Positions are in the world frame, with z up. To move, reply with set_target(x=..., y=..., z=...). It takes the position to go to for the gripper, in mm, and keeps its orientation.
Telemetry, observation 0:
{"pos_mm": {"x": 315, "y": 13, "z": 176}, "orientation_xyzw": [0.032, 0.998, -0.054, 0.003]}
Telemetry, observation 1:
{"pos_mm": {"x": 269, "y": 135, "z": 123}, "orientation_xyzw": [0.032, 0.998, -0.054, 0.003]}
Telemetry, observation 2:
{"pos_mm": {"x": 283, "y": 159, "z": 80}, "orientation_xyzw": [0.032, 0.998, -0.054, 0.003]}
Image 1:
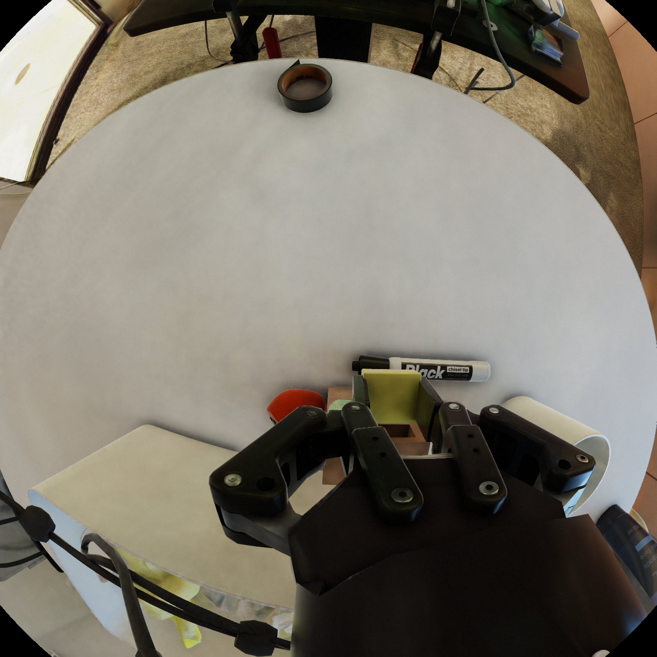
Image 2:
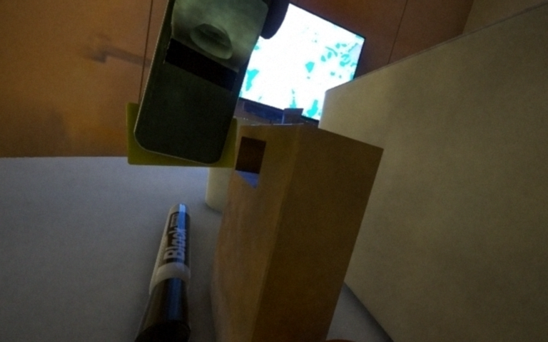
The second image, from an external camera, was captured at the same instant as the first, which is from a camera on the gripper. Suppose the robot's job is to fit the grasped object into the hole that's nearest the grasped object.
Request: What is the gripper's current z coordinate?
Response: 80 mm
